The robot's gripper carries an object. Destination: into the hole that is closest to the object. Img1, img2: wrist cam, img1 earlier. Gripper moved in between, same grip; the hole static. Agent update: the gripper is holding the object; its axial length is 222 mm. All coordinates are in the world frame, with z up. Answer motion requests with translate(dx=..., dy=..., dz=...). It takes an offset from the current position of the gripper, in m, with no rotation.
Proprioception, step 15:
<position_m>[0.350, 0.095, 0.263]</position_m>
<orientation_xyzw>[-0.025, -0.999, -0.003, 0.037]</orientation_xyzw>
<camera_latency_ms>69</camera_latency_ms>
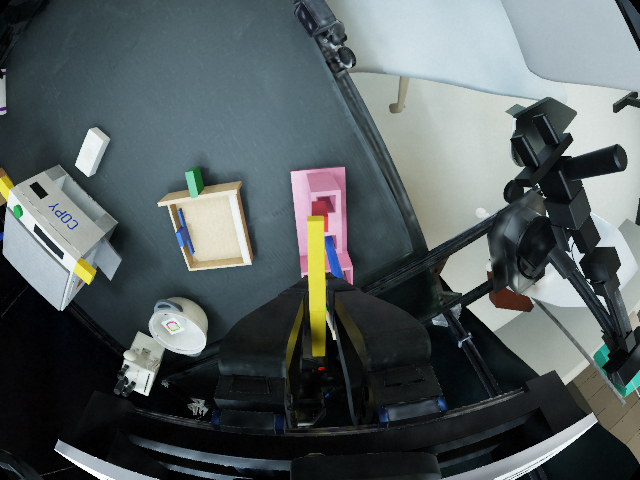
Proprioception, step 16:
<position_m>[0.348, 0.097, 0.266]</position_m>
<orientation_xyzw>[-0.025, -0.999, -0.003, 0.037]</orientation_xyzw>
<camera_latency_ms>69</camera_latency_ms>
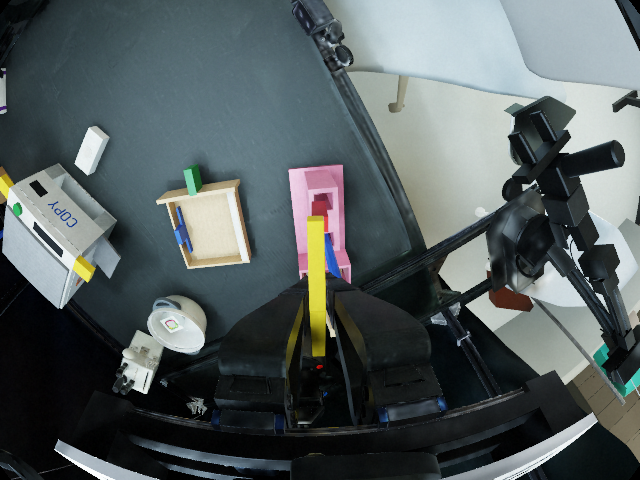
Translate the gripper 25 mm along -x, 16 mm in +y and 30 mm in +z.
translate(dx=-0.025, dy=0.016, dz=0.030)

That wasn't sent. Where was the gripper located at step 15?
[0.350, 0.095, 0.263]

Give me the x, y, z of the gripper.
[0.348, 0.097, 0.266]
